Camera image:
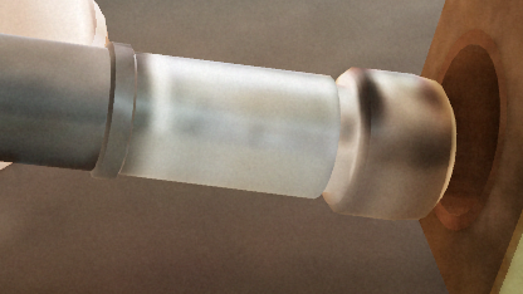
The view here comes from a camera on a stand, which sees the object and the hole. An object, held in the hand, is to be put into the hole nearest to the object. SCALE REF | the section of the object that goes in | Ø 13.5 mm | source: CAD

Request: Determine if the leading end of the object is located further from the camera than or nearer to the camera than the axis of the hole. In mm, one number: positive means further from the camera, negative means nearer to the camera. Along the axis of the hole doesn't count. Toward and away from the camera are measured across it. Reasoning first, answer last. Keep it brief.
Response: Leading end at (434, 150), hole at (463, 129)
Gap along the axis ≈ 1.8 mm
Pushed straight in, it lands at (453, 153)
Its miss has a component of 7.7 px further from the camera
Scale that way ≈ 4.17 px/mm
Offset = 7.7 / 4.17 = 1.8 mm
Answer: 1.8
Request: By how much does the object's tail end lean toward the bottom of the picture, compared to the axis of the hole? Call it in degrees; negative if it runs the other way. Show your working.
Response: Leading end at (434, 150)
30 mm back along its center line: (116, 111)
If it were straight, that would be at (116, 112)
The difference has a component of 1.0 px toward the top of the picture
At about 11.25 px/mm, that's 1.0 / 11.25 = 0.1 mm
Its tail end leans asin(0.1 / 30) = 0° that way
Answer: 0
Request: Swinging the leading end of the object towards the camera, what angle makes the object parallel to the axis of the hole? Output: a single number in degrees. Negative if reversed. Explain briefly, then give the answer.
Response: Leading end at (434, 150)
30 mm back along its center line: (116, 111)
If it were straight, that would be at (116, 112)
The difference has a component of 0.3 px nearer to the camera
At about 1.82 px/mm, that's 0.3 / 1.82 = 0.2 mm
Its tail end leans asin(0.2 / 30) = 0° that way
Answer: 0
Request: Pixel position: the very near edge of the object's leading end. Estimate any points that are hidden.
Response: (461, 154)
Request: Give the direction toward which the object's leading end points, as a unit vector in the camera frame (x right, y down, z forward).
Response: [0.98, 0.13, 0.18]
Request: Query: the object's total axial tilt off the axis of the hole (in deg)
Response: 0 degrees
